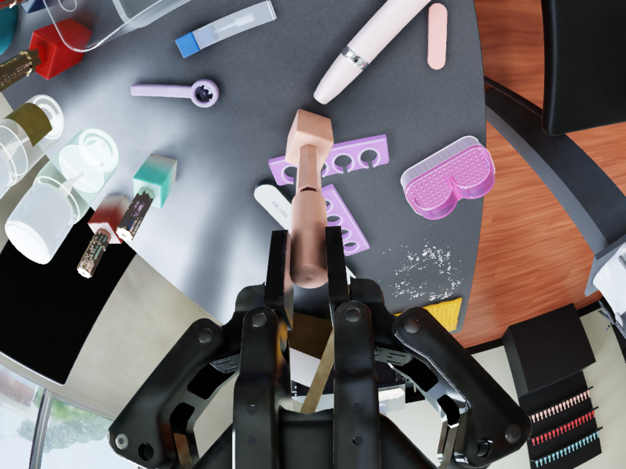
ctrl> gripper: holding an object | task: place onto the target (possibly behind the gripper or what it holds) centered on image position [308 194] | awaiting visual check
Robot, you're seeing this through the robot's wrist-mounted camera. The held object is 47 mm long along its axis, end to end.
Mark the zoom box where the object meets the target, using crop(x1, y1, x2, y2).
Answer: crop(250, 160, 370, 280)
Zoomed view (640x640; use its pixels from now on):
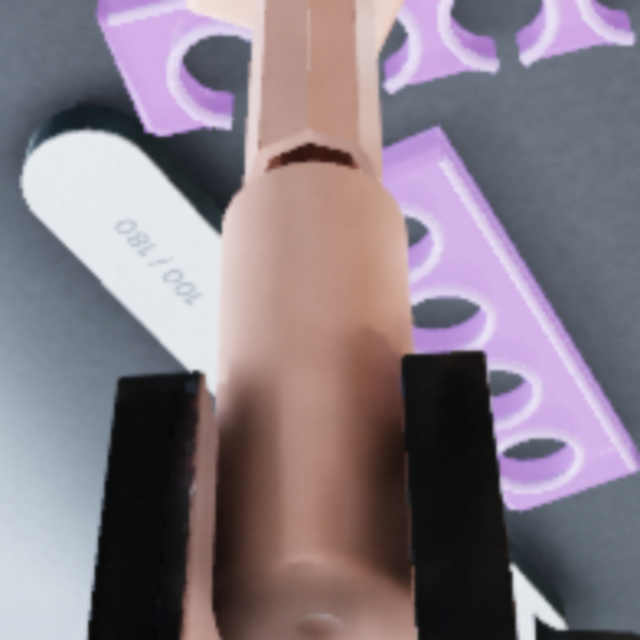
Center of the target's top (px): (313, 185)
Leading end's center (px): (313, 235)
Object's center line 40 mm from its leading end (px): (318, 556)
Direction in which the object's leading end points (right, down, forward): [-0.02, -0.71, 0.70]
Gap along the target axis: 4.8 mm
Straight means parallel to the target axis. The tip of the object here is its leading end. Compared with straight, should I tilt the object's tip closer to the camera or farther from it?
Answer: Closer to the camera.
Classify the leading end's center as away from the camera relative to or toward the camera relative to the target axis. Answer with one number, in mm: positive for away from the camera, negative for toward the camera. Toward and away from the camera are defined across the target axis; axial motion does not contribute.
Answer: 2.4
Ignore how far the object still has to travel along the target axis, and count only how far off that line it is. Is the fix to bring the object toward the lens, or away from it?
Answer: Toward the lens, 2.4 mm.
